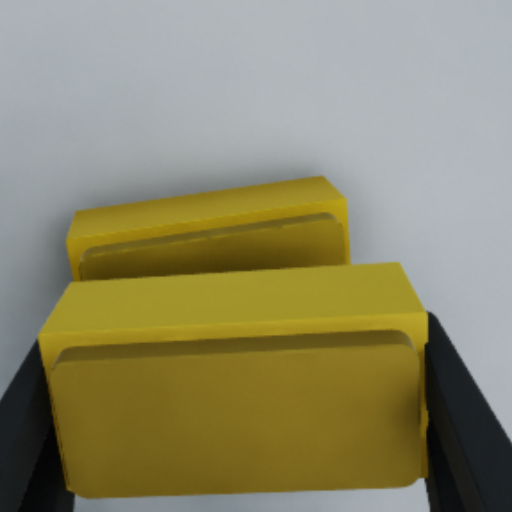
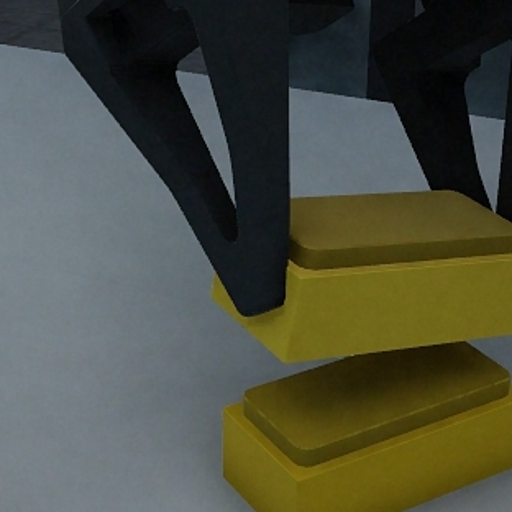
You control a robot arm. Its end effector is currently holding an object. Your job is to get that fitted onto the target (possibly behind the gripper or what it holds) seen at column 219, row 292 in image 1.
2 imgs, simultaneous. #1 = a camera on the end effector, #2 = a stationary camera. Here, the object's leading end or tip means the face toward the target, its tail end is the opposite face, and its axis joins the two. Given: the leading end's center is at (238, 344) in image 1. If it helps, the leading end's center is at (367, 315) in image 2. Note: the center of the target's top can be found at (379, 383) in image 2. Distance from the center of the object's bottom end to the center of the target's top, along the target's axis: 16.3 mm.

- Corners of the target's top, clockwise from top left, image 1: (74, 256), (344, 216), (351, 325), (95, 367)
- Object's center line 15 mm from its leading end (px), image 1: (236, 392)
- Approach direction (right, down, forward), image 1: [-0.12, -0.25, 0.96]
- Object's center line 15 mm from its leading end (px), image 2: (380, 254)
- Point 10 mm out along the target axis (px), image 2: (381, 345)
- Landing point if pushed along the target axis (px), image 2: (364, 378)
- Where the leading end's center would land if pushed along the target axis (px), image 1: (228, 305)

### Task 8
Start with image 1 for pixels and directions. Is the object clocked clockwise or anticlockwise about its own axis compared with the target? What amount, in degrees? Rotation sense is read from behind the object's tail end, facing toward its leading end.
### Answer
Clockwise, 1°

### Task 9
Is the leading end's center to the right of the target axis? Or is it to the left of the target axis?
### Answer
Right

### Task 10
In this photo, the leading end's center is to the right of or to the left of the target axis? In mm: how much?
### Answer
Right, 1 mm

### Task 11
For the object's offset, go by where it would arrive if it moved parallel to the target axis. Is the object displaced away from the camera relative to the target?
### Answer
Yes

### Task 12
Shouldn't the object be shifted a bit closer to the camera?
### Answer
Yes

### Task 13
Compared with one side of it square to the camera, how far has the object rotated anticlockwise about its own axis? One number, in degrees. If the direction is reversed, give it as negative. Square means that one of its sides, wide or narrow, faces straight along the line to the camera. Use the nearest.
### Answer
7

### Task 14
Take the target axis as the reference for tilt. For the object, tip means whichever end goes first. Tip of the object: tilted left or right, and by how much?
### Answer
Right by 10°

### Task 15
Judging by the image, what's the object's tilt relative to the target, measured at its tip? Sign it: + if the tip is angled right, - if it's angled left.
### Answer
10°

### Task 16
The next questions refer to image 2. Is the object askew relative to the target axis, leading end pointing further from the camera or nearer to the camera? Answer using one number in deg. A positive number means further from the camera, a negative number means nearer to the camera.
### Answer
-6

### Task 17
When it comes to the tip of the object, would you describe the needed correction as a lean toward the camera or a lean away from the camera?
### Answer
Away
